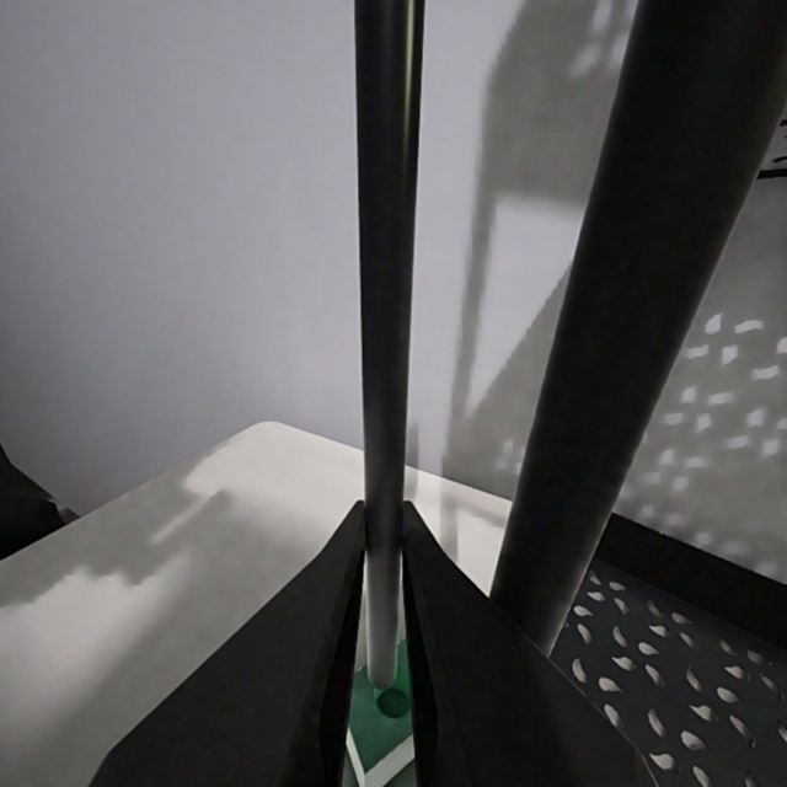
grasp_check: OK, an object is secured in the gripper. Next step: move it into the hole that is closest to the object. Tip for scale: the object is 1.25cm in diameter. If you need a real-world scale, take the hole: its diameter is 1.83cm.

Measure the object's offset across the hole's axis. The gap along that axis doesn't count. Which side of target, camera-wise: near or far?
Far.
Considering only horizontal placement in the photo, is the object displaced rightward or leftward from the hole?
It's displaced leftward.
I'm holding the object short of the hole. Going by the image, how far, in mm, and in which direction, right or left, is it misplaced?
5.8 mm, left
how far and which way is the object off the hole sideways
5.8 mm left
